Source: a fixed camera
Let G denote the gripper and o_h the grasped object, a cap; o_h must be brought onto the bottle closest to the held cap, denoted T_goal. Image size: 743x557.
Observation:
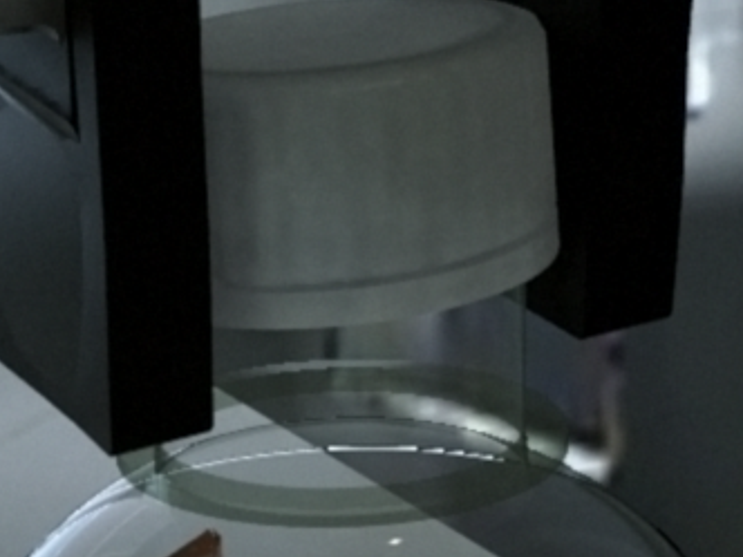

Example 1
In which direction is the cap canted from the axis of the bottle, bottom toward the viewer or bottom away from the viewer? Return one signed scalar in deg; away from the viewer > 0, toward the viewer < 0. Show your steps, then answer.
Bottom at (334, 258)
10 mm back along its center line: (322, 106)
If it were straight, that would be at (328, 105)
The difference has a component of 0.7 px toward the viewer
At about 3.19 px/mm, that's 0.7 / 3.19 = 0.2 mm
Its rear end leans asin(0.2 / 10) = 1° that way, so its bottom points away from the viewer
So: 1
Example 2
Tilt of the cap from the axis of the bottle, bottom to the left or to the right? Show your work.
Bottom at (334, 258)
10 mm back along its center line: (322, 106)
If it were straight, that would be at (328, 105)
The difference has a component of 6.1 px to the left
At about 15.95 px/mm, that's 6.1 / 15.95 = 0.4 mm
Its rear end leans asin(0.4 / 10) = 2° that way, so its bottom points to the right
So: Right
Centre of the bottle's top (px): (339, 423)
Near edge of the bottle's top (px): (342, 505)
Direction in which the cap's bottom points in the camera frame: [0.10, 0.95, 0.29]
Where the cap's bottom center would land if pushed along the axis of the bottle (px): (340, 425)
